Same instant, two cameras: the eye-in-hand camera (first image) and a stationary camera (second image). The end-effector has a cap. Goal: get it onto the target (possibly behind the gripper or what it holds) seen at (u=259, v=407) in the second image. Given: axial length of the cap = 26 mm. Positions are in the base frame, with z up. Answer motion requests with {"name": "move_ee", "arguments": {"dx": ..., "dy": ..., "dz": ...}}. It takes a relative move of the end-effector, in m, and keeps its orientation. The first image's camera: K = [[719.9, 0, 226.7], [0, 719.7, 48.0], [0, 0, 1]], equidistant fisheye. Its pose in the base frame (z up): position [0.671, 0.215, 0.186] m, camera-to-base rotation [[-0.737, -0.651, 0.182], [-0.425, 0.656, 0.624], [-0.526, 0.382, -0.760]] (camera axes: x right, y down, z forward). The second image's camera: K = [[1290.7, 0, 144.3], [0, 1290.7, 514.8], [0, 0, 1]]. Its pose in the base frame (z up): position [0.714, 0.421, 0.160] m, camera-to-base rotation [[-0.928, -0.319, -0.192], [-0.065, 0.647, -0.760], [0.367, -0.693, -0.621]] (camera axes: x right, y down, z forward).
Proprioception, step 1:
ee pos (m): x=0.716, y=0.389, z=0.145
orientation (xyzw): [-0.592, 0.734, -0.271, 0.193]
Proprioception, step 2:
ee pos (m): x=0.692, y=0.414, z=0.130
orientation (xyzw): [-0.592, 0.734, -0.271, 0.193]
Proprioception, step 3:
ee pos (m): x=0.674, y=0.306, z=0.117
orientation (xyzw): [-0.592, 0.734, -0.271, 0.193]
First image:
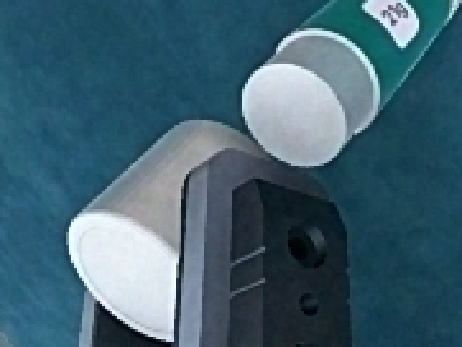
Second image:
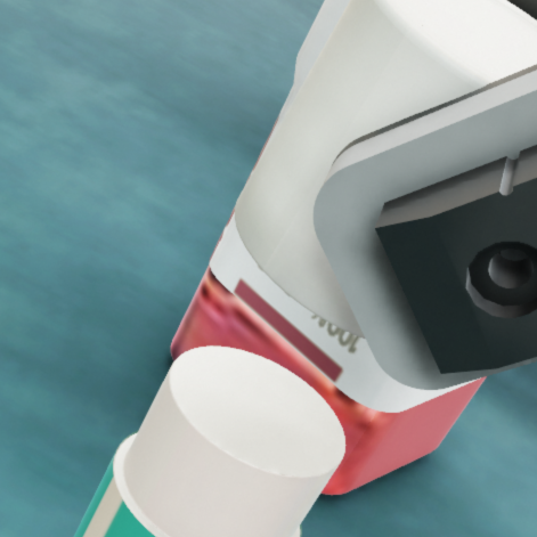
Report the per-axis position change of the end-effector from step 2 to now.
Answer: x=-0.018, y=-0.108, z=-0.013
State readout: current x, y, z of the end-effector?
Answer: x=0.674, y=0.306, z=0.117
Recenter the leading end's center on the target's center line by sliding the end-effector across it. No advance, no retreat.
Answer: {"name": "move_ee", "arguments": {"dx": -0.001, "dy": -0.003, "dz": 0.000}}
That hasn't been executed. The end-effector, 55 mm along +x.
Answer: {"name": "move_ee", "arguments": {"dx": 0.055, "dy": 0.000, "dz": 0.000}}
